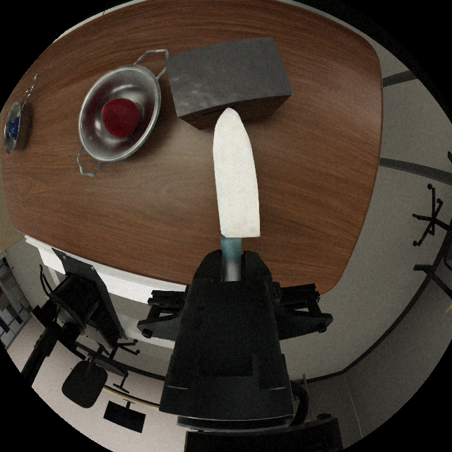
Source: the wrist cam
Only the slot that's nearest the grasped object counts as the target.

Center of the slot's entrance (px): (218, 110)
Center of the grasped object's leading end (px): (229, 107)
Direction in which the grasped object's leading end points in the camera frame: [-0.07, -0.92, -0.38]
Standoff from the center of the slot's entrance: 2.2 mm
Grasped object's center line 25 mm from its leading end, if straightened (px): (238, 146)
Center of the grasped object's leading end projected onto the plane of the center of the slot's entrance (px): (228, 104)
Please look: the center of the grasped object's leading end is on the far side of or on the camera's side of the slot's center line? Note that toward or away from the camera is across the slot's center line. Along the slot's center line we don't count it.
Camera's side
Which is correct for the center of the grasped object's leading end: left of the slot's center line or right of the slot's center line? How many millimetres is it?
6.8 mm right
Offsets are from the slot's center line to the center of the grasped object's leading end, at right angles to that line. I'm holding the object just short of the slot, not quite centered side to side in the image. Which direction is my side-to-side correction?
Leftward.
